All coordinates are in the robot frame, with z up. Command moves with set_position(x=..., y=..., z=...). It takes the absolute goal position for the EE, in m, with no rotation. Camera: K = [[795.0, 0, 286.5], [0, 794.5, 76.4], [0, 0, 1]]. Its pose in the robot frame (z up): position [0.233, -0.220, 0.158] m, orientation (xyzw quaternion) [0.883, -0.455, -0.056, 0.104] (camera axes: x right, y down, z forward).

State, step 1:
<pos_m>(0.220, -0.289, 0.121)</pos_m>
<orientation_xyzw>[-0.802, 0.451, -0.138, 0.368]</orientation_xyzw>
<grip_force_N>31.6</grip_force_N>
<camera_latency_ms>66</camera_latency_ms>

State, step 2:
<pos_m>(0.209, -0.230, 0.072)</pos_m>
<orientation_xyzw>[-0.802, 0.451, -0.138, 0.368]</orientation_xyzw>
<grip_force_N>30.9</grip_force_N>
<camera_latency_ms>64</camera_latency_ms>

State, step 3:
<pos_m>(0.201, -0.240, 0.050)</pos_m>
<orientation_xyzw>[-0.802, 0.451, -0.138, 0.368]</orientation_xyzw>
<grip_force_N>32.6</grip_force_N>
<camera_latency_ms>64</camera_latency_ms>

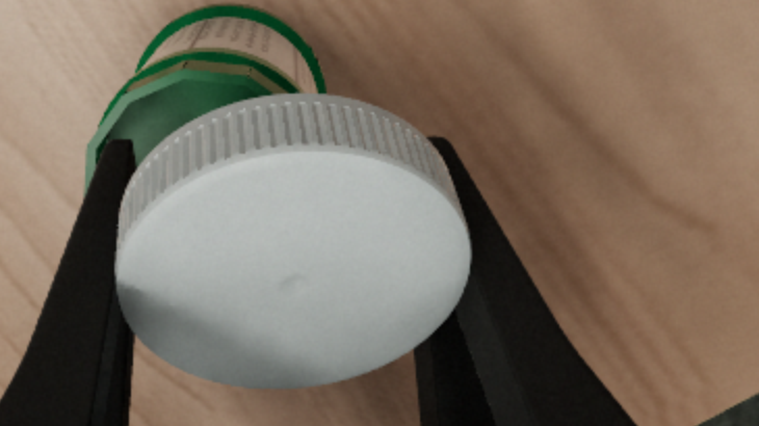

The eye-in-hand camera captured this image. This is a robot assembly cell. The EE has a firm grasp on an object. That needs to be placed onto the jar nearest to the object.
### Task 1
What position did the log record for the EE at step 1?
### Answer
(0.220, -0.289, 0.121)
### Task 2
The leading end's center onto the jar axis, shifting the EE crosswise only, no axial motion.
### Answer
set_position(x=0.193, y=-0.231, z=0.050)
